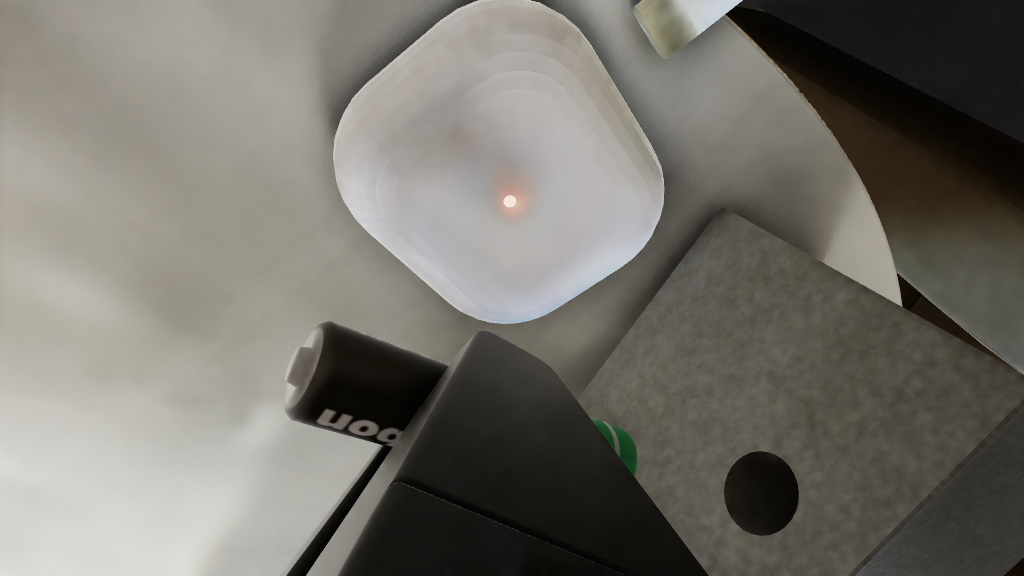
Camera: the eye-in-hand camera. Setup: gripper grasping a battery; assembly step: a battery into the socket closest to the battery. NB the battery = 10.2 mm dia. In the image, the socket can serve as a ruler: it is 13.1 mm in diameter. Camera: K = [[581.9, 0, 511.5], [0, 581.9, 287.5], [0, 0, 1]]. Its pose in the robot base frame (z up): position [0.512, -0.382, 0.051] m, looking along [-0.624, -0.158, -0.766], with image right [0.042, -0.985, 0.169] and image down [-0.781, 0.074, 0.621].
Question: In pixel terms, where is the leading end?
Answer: (611,465)
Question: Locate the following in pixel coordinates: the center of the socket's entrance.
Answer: (759,492)
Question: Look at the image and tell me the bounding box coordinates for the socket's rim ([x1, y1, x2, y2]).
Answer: [724, 451, 798, 535]
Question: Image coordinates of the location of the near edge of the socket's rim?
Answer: (797,504)
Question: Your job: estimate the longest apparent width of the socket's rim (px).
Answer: 84
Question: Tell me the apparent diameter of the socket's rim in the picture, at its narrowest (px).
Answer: 74
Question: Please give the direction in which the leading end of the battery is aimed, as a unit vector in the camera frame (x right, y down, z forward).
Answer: [0.79, 0.37, 0.49]
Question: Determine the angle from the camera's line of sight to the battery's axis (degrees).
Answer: 45.6
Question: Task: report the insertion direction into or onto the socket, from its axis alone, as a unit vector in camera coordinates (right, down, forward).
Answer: [0.79, 0.38, 0.48]
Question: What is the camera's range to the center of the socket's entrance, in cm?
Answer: 10.7 cm
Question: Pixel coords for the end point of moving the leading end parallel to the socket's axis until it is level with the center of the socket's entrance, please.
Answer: (750,511)
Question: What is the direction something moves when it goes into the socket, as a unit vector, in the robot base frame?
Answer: [-0.57, -0.82, 0.00]
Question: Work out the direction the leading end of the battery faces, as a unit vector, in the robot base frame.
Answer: [-0.57, -0.82, -0.01]
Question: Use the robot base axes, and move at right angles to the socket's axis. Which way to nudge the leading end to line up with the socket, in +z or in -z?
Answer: -z
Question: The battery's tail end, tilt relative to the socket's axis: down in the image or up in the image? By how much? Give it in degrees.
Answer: 0.5 degrees down
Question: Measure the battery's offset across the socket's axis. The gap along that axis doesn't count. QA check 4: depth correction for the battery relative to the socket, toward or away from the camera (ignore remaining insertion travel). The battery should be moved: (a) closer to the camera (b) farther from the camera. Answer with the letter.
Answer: a
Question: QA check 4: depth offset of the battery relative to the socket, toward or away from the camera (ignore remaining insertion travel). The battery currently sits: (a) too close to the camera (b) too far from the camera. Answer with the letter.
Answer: b
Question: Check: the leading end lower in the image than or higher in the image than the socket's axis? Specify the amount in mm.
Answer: 3 mm lower
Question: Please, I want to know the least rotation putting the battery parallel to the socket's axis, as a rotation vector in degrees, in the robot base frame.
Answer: [-1, 0, 0]
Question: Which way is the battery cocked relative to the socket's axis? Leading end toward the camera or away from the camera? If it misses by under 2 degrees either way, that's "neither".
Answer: neither
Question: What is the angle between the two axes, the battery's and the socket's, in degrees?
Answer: 0.7
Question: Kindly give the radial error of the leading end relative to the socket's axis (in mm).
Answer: 3
